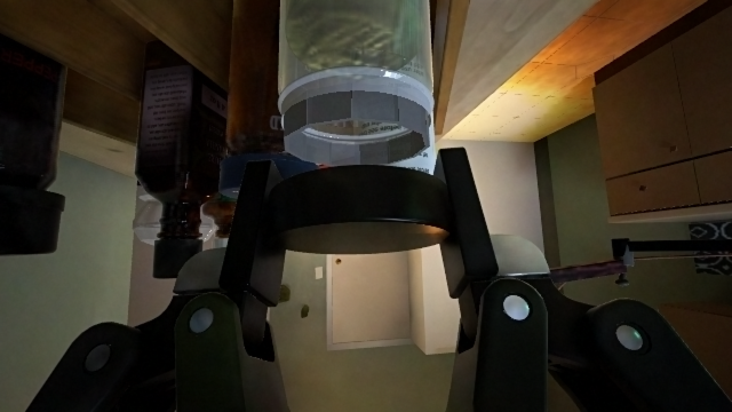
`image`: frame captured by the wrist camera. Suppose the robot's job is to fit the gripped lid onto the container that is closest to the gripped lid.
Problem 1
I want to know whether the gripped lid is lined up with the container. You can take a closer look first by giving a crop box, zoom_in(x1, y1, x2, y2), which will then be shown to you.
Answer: zoom_in(200, 30, 490, 320)
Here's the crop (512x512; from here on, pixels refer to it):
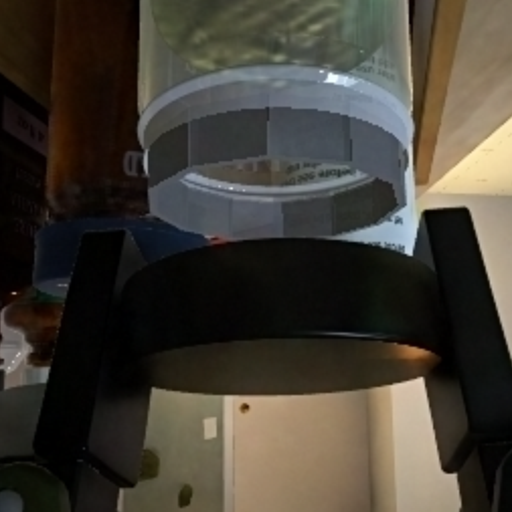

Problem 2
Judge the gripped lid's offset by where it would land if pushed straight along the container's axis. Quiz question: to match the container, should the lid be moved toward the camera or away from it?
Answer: Away from it

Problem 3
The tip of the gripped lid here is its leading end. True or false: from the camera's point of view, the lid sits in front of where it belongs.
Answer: True

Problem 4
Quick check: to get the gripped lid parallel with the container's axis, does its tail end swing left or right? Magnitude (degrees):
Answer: Left, 1 degree

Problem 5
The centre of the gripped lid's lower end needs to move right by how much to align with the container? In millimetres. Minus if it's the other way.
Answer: 0

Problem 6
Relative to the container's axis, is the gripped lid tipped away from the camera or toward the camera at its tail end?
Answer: Toward
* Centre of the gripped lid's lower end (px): (282, 300)
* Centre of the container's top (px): (277, 209)
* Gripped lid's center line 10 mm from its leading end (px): (283, 359)
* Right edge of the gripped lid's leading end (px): (433, 296)
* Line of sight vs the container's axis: 72 degrees
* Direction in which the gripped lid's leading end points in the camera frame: [-0.04, -0.96, 0.29]
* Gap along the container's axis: 16 mm
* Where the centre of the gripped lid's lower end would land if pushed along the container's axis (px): (280, 204)
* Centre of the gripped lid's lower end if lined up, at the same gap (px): (279, 302)
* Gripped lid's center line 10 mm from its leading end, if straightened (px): (283, 360)
